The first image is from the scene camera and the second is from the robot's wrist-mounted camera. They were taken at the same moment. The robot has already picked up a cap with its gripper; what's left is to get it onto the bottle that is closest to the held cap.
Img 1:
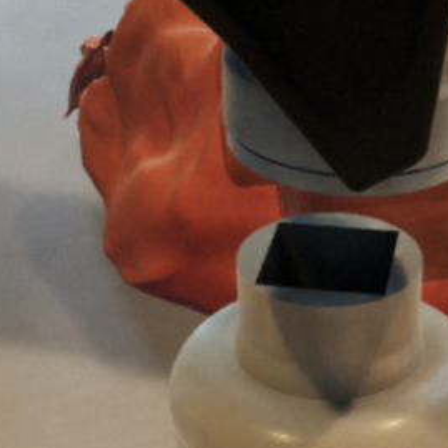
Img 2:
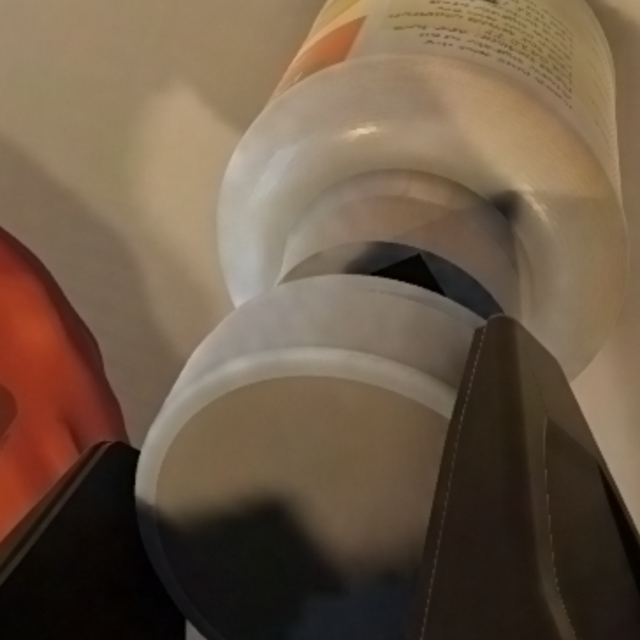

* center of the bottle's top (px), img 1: [329, 256]
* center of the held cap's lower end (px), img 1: [352, 137]
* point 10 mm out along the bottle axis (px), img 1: [329, 203]
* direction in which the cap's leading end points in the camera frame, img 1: [-0.02, 0.85, 0.53]
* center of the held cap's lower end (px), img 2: [369, 446]
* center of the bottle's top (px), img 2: [386, 356]
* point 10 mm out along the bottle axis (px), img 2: [373, 407]
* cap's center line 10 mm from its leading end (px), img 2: [350, 513]
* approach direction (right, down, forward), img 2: [0.29, -0.35, 0.89]
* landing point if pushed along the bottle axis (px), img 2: [401, 314]
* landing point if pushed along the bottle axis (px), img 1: [350, 272]
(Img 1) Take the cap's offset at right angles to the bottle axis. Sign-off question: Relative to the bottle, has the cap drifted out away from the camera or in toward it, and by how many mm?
In toward the camera, 5.1 mm
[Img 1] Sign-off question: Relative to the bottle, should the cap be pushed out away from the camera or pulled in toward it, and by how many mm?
Out away from the camera, 5.1 mm
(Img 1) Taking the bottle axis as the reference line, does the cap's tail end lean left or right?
right
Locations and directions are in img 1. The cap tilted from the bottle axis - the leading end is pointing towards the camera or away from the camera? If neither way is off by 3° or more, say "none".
none
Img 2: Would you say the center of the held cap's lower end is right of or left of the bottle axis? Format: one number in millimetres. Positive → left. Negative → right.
-0.6
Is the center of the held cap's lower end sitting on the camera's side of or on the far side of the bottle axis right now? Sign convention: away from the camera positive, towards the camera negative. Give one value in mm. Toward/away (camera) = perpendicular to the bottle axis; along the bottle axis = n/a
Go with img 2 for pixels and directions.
-6.2
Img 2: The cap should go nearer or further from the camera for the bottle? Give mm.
Further, 6.2 mm.
